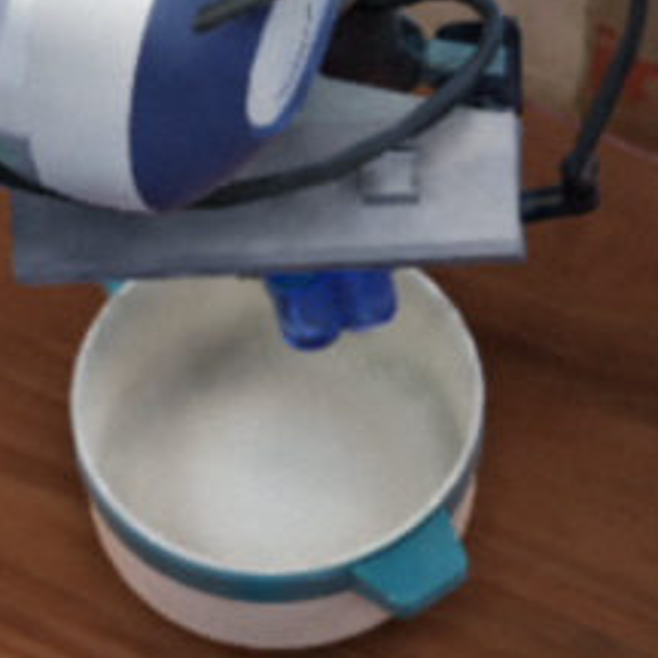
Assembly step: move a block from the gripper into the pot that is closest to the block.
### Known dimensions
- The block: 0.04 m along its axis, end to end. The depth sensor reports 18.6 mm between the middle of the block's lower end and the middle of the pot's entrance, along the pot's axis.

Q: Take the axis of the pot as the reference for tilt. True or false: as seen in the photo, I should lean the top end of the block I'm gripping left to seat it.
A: False
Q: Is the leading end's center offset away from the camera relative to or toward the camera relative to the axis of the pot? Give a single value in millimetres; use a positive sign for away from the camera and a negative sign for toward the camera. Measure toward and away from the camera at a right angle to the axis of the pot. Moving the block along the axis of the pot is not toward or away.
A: 24
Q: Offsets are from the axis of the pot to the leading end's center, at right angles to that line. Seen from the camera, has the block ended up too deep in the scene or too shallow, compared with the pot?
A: Too deep
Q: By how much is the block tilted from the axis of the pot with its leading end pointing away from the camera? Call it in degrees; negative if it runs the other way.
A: 4
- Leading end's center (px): (329, 290)
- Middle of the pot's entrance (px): (276, 393)
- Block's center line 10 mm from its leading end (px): (325, 274)
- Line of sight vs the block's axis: 29°
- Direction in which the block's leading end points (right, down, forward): [0.15, 0.42, 0.90]
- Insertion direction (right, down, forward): [0.06, 0.48, 0.87]
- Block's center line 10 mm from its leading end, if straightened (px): (328, 272)
